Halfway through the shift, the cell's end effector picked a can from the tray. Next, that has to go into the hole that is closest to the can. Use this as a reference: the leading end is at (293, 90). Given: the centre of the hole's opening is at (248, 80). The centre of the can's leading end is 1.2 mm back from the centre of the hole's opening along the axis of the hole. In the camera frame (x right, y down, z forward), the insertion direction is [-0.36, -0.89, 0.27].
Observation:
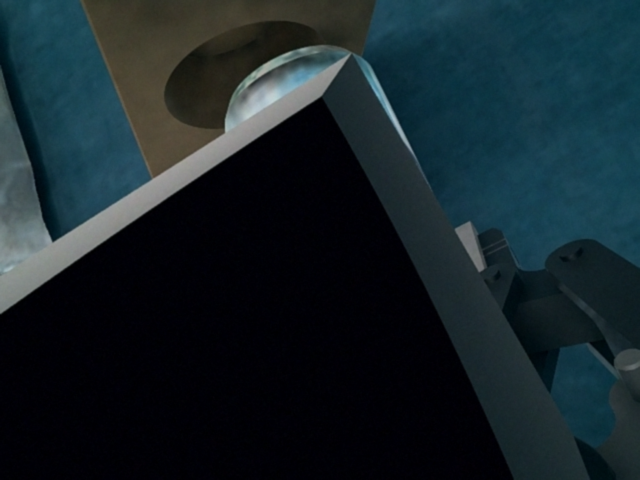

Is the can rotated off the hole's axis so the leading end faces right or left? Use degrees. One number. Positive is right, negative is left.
-1

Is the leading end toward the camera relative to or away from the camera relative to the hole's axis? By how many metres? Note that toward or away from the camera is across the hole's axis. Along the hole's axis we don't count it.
away, 0.0146 m

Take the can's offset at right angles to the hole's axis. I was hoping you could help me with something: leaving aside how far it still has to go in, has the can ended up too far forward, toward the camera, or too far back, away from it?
back
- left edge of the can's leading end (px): (228, 118)
